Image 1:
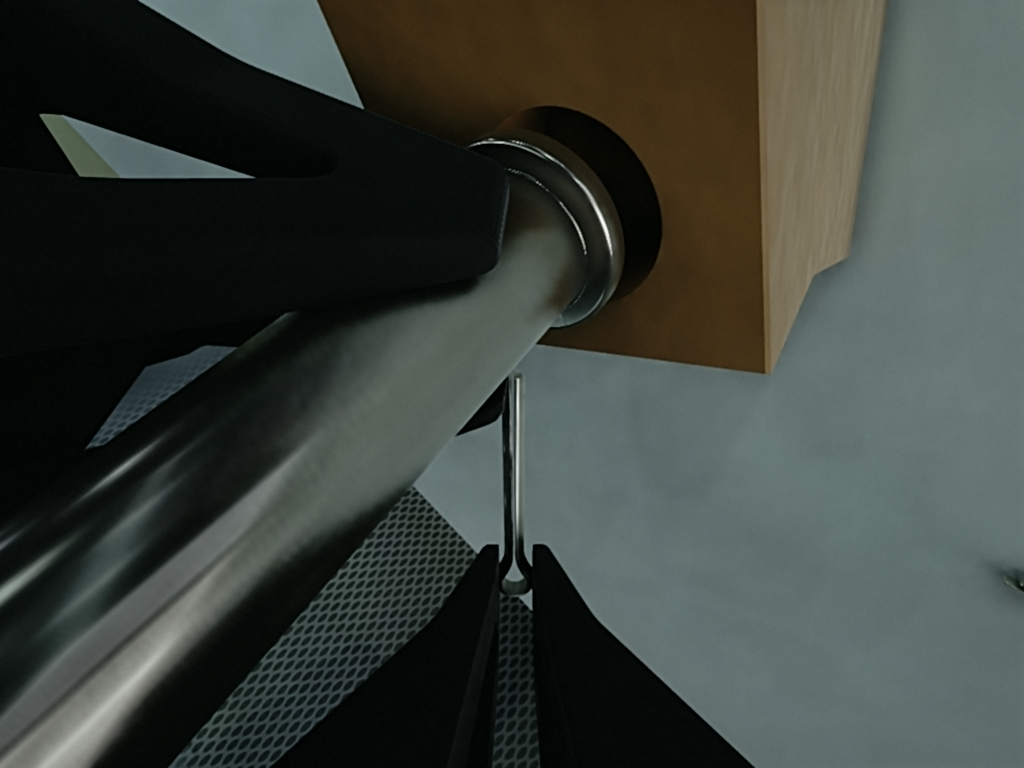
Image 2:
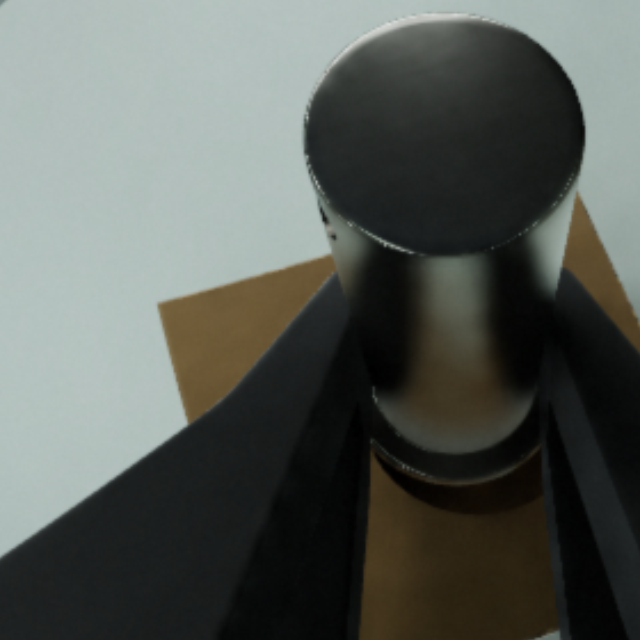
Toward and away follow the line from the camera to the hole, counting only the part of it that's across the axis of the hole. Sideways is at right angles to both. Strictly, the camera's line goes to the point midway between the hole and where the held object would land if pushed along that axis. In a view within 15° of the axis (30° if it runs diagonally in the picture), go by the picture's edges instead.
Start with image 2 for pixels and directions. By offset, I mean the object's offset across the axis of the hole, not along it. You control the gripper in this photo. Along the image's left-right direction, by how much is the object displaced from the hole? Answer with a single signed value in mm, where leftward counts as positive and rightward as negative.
+2.5 mm
